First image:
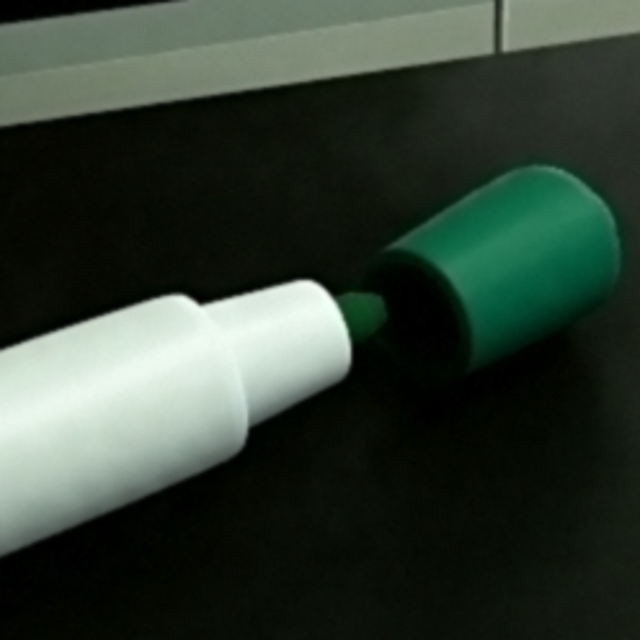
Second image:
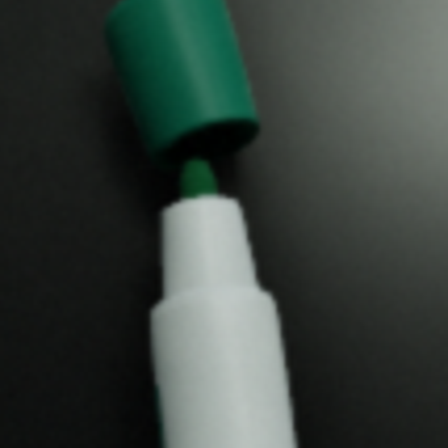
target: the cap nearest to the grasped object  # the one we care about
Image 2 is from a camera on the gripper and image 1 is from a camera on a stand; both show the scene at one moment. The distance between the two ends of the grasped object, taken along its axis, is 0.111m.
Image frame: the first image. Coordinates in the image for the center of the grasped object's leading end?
[379, 307]
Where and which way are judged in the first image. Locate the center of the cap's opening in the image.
[413, 319]
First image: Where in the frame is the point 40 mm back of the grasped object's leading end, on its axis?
[25, 443]
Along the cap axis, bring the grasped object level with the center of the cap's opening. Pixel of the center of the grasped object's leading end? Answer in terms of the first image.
[397, 298]
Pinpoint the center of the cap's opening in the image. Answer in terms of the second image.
[206, 146]
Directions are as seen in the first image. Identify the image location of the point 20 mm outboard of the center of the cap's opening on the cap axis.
[268, 401]
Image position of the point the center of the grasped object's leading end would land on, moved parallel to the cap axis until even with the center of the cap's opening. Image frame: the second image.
[190, 146]
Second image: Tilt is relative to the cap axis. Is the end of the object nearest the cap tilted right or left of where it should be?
right
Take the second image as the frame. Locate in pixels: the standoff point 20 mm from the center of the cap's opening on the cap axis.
[245, 275]
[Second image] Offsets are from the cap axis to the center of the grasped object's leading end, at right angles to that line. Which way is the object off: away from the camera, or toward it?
toward
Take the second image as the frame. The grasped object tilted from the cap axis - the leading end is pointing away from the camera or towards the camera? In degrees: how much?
away, 1.7°
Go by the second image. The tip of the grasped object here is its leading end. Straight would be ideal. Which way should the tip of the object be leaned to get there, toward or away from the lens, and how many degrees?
Toward the lens, 1.7°
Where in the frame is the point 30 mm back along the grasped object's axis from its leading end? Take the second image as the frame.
[219, 370]
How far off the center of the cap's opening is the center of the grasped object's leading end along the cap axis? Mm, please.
2.6 mm
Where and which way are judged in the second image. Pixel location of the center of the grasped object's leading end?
[195, 162]
